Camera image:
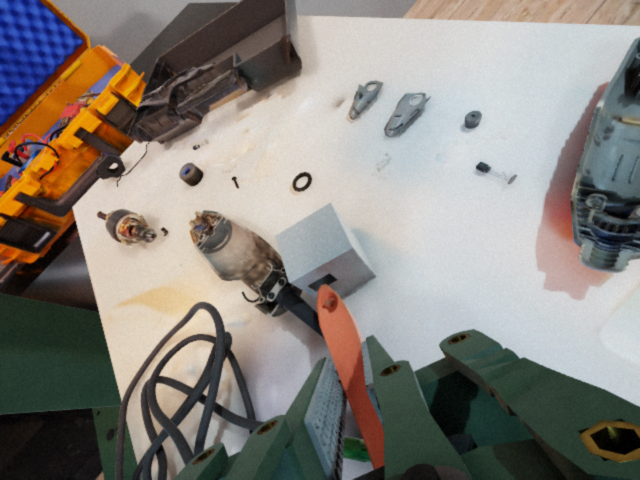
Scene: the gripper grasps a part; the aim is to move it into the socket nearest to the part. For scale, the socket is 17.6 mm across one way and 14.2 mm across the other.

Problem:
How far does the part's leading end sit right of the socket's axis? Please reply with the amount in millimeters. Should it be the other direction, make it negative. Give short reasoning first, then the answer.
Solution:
Leading end at (325, 289), socket at (322, 282)
Gap along the axis ≈ 3.4 mm
Pushed straight in, it lands at (324, 284)
Its miss has a component of 0.6 px right
Scale that way ≈ 1.47 px/mm
Offset = 0.6 / 1.47 = 0.4 mm
Answer: +0.4
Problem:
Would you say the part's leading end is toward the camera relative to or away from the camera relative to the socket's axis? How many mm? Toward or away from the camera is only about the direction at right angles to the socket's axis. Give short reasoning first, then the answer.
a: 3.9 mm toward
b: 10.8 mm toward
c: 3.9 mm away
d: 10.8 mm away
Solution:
Leading end at (325, 289), socket at (322, 282)
Gap along the axis ≈ 3.4 mm
Pushed straight in, it lands at (324, 284)
Its miss has a component of 2.5 px away from the camera
Scale that way ≈ 0.64 px/mm
Offset = 2.5 / 0.64 = 3.9 mm
Answer: c
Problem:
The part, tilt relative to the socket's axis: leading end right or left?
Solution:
right
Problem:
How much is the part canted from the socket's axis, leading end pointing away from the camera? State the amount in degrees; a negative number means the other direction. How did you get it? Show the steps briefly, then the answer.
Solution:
If it were straight, the part would be seen about 66° from end-on
It's seen about 53° from end-on
Its back end leans 66 - 53 = 13° toward the camera, so its leading end points away from the camera
Answer: +13
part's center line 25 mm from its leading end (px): (335, 320)
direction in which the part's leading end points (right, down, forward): [-0.23, -0.64, 0.73]
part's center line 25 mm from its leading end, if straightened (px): (338, 323)
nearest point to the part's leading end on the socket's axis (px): (324, 287)
